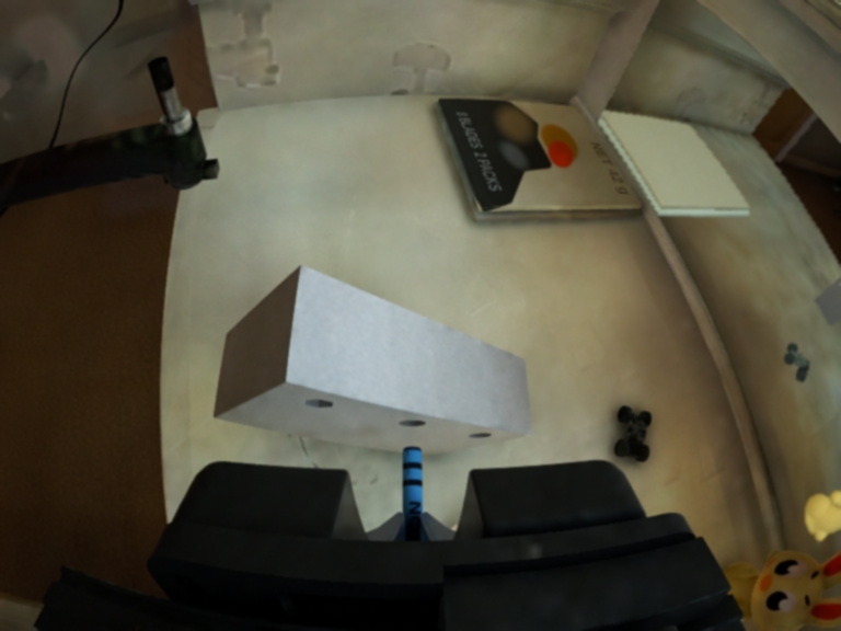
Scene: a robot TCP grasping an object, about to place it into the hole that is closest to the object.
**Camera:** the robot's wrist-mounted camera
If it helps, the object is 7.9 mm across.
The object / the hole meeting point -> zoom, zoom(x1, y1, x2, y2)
zoom(360, 380, 490, 510)
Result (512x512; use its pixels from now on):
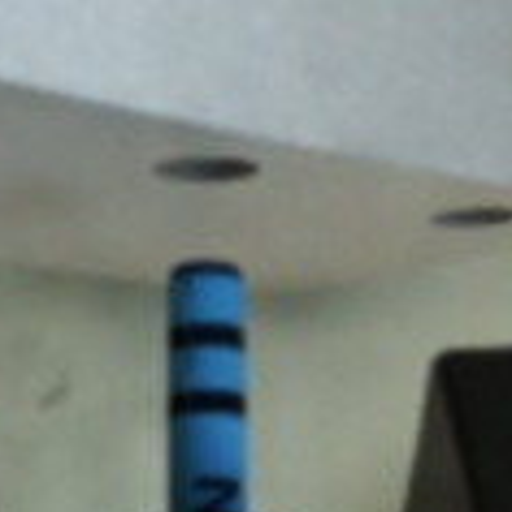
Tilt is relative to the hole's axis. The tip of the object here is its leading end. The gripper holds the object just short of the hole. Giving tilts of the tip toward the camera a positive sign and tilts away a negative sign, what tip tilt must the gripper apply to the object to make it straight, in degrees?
+9°
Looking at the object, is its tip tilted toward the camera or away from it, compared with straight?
away
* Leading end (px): (205,269)
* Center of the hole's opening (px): (205,170)
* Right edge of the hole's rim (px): (260,169)
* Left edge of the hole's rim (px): (150,170)
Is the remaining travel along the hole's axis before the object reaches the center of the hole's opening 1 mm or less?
No
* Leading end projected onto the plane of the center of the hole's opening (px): (204,169)
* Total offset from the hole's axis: 0.3 mm
